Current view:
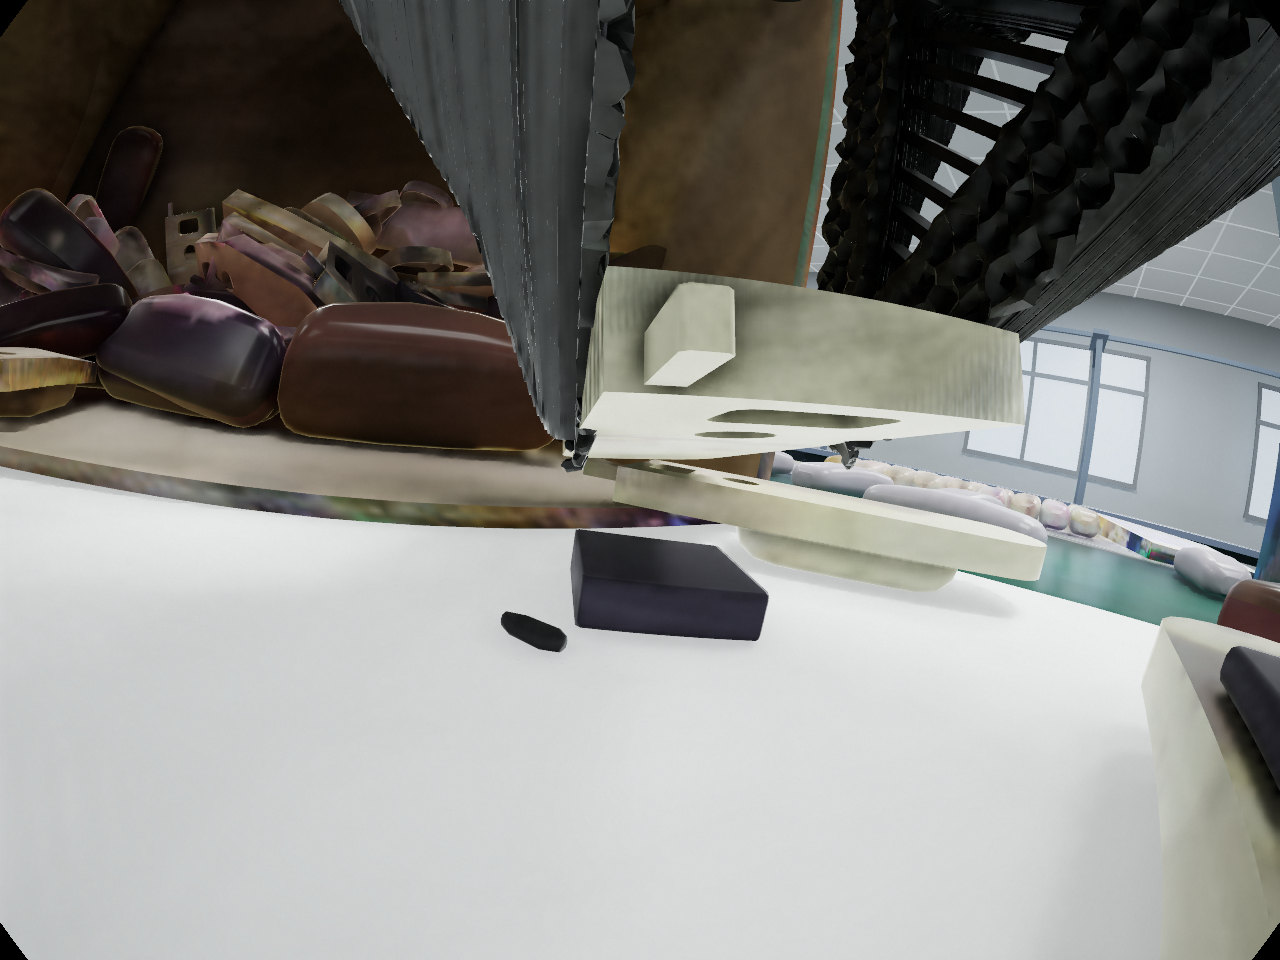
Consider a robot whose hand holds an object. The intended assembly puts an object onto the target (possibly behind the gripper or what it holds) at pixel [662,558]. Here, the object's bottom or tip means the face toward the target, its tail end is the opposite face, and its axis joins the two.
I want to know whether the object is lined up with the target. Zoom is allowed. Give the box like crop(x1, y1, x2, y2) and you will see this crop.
crop(440, 80, 1180, 820)
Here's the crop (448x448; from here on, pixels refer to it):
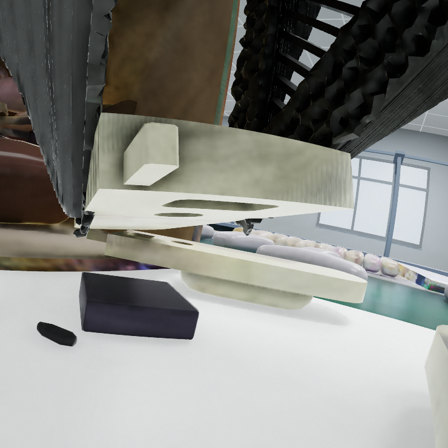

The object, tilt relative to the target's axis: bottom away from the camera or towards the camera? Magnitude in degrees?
6° towards

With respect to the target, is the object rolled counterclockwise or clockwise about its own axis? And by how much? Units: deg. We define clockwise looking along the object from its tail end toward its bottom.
1° counterclockwise

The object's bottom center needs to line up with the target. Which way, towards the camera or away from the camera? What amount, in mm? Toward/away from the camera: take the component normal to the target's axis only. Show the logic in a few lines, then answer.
Bottom at [148, 221], target at [134, 289]
Gap along the axis ≈ 16.9 mm
Pushed straight on, it lands at [137, 290]
Its miss has a component of 0.1 px towards the camera
Scale that way ≈ 1.04 px/mm
Offset = 0.1 / 1.04 = 0.1 mm
Final answer: 0.1 mm away

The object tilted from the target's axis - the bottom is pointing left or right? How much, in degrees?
9° right

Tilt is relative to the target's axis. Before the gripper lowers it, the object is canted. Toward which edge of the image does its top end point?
Left
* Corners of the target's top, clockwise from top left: [81, 270], [168, 280], [202, 312], [84, 301]
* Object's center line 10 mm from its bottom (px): [149, 180]
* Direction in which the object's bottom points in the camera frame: [-0.02, 1.00, 0.00]
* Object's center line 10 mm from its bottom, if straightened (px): [155, 180]
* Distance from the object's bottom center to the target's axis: 0.7 mm
